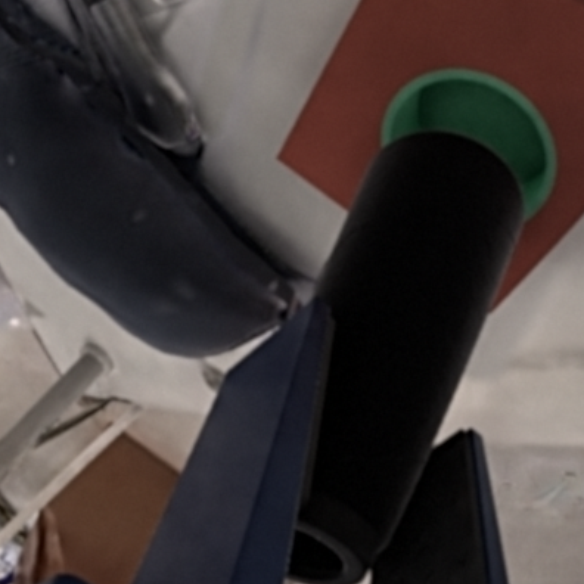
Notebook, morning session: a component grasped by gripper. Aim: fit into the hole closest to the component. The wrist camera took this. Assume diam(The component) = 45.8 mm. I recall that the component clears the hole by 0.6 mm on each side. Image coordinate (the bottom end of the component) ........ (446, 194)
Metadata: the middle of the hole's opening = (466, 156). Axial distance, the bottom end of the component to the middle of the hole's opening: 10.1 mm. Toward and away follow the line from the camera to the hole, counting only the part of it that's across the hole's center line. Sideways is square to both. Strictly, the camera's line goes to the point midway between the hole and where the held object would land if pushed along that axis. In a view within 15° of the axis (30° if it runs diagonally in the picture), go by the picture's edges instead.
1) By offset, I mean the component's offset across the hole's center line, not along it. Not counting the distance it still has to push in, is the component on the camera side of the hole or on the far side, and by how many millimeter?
On the far side, 8 mm.
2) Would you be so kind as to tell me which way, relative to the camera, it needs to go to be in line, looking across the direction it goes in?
Toward the camera
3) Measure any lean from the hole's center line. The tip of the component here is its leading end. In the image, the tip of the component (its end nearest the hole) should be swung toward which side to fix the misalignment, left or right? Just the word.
right
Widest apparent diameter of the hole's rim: 164 px
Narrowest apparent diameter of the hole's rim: 138 px
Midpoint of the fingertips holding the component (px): (356, 410)
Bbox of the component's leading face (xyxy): [372, 126, 522, 255]
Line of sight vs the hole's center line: 33°
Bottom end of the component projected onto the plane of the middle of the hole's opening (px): (457, 177)
